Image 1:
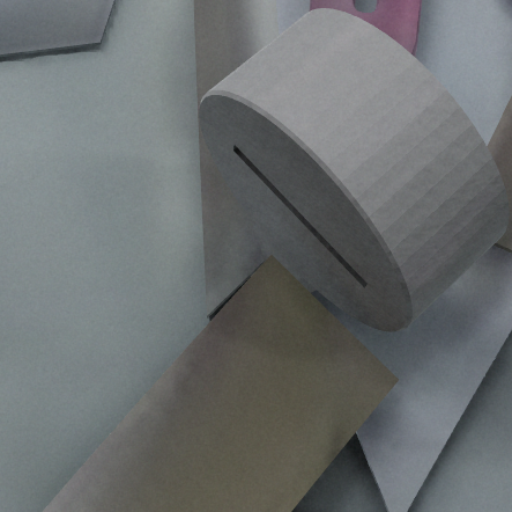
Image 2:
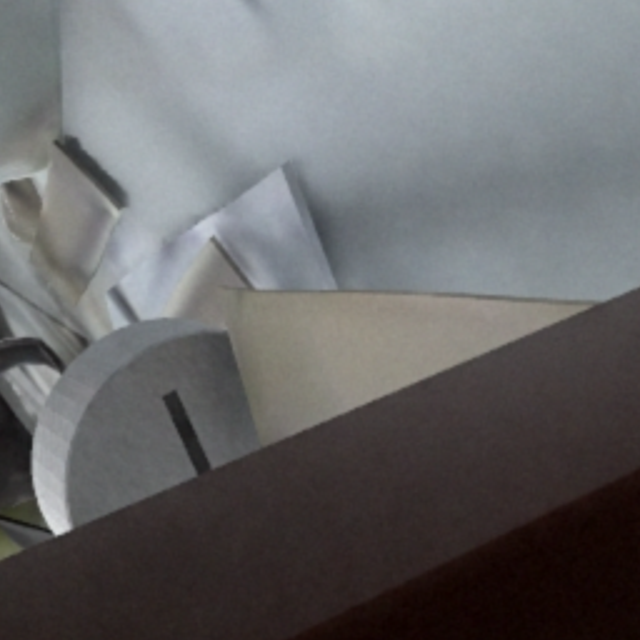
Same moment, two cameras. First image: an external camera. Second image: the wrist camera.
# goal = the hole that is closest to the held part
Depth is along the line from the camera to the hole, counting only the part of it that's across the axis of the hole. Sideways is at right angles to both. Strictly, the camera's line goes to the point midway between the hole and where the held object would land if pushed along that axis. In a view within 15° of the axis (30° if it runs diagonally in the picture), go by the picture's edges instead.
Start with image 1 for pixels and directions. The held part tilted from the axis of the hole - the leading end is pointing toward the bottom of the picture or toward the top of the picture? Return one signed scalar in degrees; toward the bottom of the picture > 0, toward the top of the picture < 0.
-7
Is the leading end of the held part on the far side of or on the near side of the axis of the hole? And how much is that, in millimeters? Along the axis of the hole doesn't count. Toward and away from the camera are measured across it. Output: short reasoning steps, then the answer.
Image 1: leading end at x=335, y=315, hole at x=298, y=215
Image 2: leading end at x=240, y=365, hole at x=203, y=469
Let g be the gap along the axis, d the offset away from image 1's camera, and s the offset downward in image 1
s ≈ 15.0 mm
In image 1 it looks 5.6 mm out along the axis: 0.96 g + 0.29 d - 0.01 s = 5.6
In image 2 it looks -17.3 mm across the axis (down is positive): -0.76 d - 0.65 s = -17.3
Solving: g = 3.0 mm, d = 9.9 mm
Answer: 9.9 mm to the far side
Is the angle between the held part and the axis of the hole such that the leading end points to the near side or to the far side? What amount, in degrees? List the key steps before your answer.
If it were straight, the held part would be seen about 75° from end-on
It's seen about 69° from end-on
Its back end leans 75 - 69 = 6° to the near side, so its leading end points to the far side
Answer: 6 degrees to the far side
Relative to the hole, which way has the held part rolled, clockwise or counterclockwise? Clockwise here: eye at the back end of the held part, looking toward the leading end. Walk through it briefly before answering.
Across its leading end, its midline runs from x=270, y=255 to x=401, y=375
Matched to the hole, that would run from x=267, y=259 to x=405, y=372
So it's rolled about 9° clockwise
Answer: clockwise
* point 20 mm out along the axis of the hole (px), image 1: x=198, y=303
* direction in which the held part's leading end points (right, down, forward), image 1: [0.60, -0.64, 0.48]
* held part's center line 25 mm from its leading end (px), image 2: x=284, y=374
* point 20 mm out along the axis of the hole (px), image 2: x=251, y=496
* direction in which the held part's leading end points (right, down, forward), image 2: [-0.40, 0.12, 0.91]
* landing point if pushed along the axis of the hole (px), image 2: x=233, y=362
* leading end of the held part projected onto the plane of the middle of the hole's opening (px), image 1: x=350, y=302
